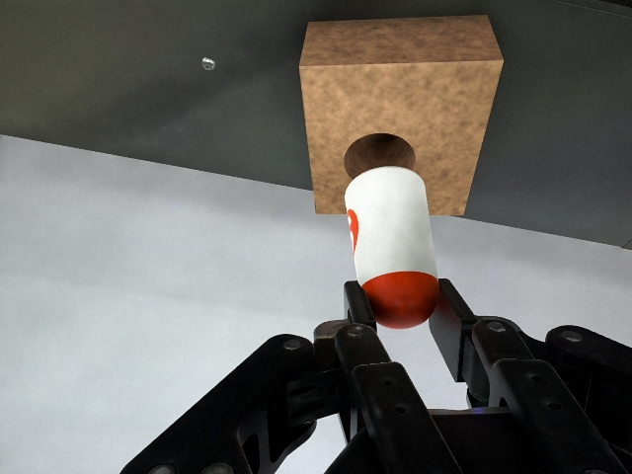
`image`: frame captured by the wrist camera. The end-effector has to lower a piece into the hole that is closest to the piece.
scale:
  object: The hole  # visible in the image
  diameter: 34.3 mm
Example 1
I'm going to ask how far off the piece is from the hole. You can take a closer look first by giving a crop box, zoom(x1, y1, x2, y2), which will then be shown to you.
zoom(282, 60, 632, 410)
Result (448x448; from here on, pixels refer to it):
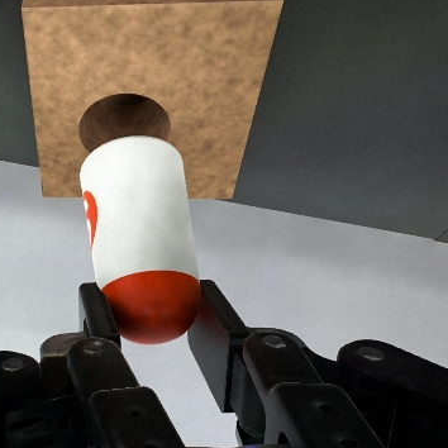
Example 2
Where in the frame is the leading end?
(129, 165)
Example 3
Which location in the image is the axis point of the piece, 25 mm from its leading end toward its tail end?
(139, 229)
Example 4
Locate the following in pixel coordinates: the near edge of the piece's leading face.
(130, 132)
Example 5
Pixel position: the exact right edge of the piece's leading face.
(179, 159)
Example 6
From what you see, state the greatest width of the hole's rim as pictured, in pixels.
92
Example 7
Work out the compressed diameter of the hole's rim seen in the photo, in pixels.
70
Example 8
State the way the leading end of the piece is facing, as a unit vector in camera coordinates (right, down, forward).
[-0.04, -0.85, 0.52]
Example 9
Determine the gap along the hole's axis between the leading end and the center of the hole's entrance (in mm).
28.5
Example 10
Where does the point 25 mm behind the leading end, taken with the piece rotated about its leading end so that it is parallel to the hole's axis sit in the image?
(130, 222)
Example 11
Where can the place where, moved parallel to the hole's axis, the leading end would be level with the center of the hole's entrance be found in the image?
(128, 110)
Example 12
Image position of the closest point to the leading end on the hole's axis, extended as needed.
(124, 185)
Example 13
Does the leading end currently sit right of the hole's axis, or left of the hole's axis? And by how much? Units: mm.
1.8 mm right
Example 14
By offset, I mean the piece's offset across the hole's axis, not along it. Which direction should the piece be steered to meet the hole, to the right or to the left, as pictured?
It should be steered to the left.
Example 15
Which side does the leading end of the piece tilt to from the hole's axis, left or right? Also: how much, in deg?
6° left
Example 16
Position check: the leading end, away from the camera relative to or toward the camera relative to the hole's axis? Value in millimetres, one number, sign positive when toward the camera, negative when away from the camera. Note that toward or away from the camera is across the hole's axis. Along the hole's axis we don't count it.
+9.5
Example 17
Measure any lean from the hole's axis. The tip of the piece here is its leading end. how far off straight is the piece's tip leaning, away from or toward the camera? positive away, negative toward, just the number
-9°
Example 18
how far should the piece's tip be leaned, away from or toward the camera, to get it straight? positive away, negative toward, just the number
+9°
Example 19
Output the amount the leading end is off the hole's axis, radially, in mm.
9.7
